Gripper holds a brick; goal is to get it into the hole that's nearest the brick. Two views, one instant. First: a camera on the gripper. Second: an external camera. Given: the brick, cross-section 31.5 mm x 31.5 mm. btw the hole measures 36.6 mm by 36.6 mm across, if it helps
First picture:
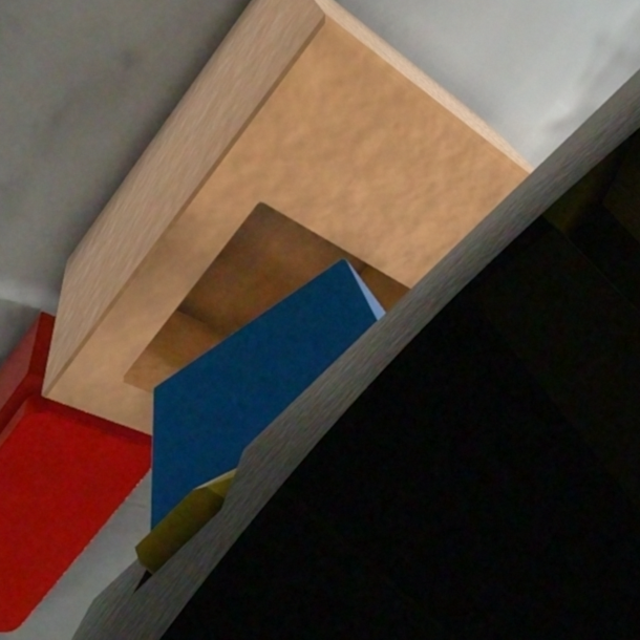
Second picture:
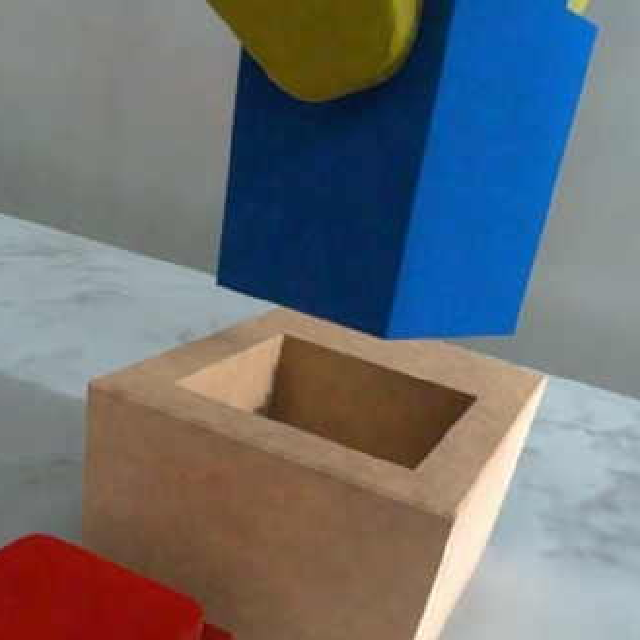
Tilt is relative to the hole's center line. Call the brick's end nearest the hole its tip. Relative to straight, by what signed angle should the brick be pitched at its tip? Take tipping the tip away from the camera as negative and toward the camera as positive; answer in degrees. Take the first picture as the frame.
+6.3°

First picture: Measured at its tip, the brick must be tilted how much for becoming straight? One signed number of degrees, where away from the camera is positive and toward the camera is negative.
-6.3°

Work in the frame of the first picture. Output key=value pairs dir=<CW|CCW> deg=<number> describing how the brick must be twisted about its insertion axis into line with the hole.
dir=CCW deg=20.1

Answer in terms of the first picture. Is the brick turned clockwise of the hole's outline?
Yes.

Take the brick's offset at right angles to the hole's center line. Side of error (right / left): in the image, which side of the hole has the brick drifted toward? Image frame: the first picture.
Right
